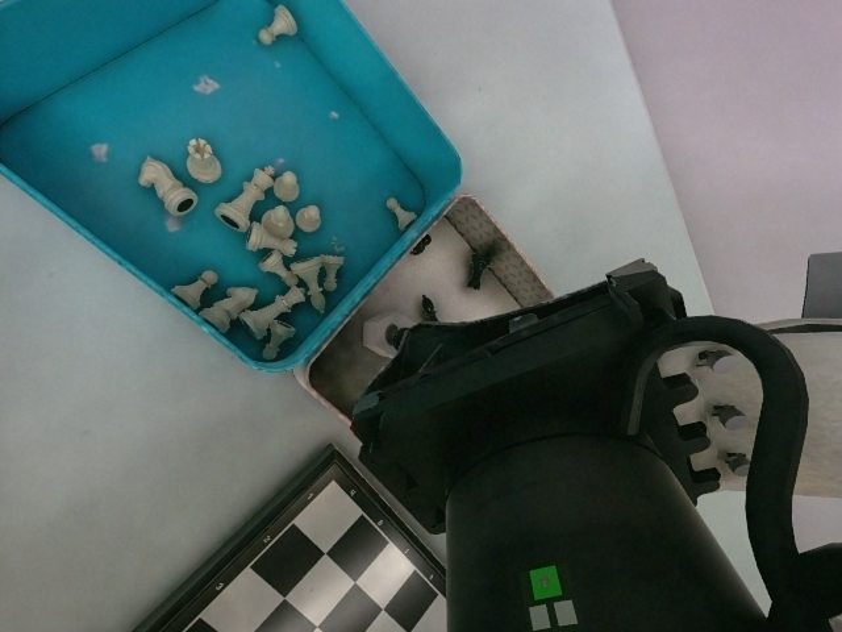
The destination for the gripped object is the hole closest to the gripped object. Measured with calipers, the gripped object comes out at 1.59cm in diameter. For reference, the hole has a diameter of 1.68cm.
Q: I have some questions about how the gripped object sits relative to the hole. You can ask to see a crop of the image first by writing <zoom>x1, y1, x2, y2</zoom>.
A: <zoom>320, 270, 460, 410</zoom>
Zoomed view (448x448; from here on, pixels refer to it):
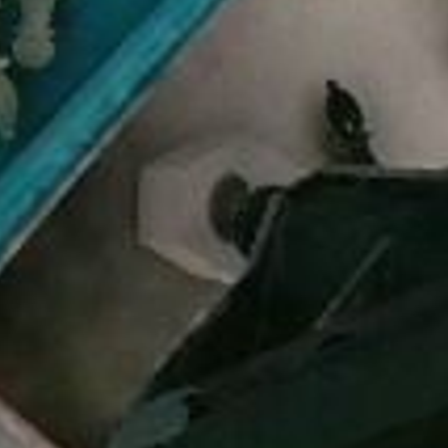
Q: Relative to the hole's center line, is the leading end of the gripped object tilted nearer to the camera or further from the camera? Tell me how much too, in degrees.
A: Unclear from this view: somewhere between 15.0 degrees nearer and 19.0 degrees further. I'd look again from closer, or from another side.
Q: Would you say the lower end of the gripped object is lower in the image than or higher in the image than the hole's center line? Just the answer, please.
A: Lower
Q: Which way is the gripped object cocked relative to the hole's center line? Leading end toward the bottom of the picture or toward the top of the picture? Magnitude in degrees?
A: Can't tell exactly from this view: probably between 16.0 degrees up and 18.0 degrees down. A closer look or another angle would help.
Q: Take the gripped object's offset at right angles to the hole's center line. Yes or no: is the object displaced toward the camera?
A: Yes
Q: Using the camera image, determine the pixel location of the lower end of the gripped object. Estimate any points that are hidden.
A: x=267, y=225
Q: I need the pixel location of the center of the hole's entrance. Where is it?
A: x=245, y=207
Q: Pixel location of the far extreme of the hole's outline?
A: x=281, y=209
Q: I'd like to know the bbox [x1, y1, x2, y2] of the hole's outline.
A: [207, 167, 281, 247]
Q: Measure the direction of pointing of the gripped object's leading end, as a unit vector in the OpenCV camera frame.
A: [-0.50, 0.04, 0.86]
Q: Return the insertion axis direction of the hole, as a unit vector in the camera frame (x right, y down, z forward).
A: [-0.45, 0.03, 0.89]
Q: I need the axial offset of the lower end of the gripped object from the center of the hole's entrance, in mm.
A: 22.8 mm
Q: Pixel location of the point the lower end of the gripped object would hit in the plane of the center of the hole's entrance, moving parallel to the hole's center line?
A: x=223, y=222
